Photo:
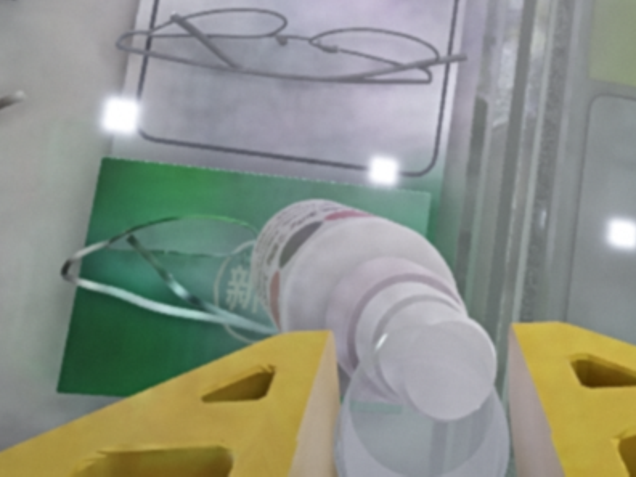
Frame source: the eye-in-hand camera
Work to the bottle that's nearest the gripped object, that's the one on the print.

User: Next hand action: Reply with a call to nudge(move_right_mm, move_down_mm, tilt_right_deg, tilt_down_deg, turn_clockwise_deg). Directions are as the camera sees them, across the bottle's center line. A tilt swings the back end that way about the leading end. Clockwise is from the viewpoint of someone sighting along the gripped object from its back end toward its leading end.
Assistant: nudge(4.9, -1.9, 14, 5, 0)
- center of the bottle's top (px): [449, 369]
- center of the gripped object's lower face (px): [421, 399]
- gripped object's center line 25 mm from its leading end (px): [421, 445]
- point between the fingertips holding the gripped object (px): [417, 368]
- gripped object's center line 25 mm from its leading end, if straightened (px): [488, 467]
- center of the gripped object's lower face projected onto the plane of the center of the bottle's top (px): [409, 387]
